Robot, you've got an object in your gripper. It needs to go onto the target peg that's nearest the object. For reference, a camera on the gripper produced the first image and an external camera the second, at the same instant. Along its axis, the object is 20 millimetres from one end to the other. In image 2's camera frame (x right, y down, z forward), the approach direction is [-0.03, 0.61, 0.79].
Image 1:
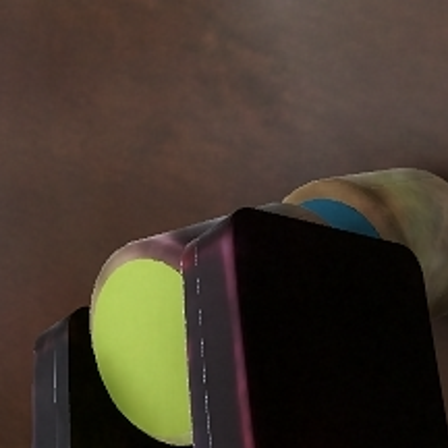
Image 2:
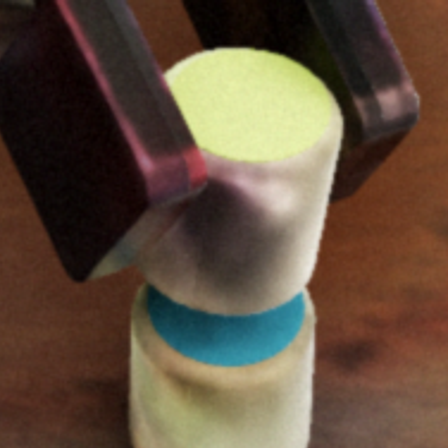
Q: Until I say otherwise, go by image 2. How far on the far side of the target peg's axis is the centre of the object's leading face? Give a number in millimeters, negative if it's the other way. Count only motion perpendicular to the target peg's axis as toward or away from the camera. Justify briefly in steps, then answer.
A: Image 2: leading end at [220, 254], target peg at [223, 311]
Image 1: leading end at [297, 291], target peg at [328, 265]
Let g be the gap along the axis, d the offset away from image 2's camera, and s the offset to the right in image 2
s ≈ -0.5 mm
In image 2 it looks 5.5 mm out along the axis: 0.65 g + 0.76 d = 5.5
In image 1 it looks 1.7 mm across the axis (down is positive): 0.92 d - 0.38 s = 1.7
Solving: g = 6.5 mm, d = 1.6 mm
So: 1.6
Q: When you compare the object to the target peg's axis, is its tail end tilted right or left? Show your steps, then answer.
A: Leading end at [220, 254]
10 mm back along its center line: [235, 178]
If it were straight, that would be at [222, 186]
The difference has a component of 12.6 px right
At about 10.3 px/mm, that's 12.6 / 10.3 = 1.2 mm
Its tail end leans asin(1.2 / 10) = 7° that way, so its leading end points left
So: Right
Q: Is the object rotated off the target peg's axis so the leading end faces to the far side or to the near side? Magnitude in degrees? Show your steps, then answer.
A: If it were straight, the object would be seen about 41° from end-on
It's seen about 48° from end-on
Its tail end leans 48 - 41 = 7° to the far side, so its leading end points to the near side
So: Near side, 7 degrees
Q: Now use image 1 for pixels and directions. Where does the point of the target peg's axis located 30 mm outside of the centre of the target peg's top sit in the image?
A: [139, 315]
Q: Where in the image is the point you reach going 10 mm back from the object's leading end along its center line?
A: [227, 317]
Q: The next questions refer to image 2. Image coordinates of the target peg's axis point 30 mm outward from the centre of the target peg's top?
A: [230, 105]
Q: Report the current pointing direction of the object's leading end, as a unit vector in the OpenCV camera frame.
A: [-0.15, 0.69, 0.71]
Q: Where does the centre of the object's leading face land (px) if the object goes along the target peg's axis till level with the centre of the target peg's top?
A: [218, 298]
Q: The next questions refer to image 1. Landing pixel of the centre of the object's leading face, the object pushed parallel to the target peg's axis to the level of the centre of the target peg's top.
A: [331, 282]
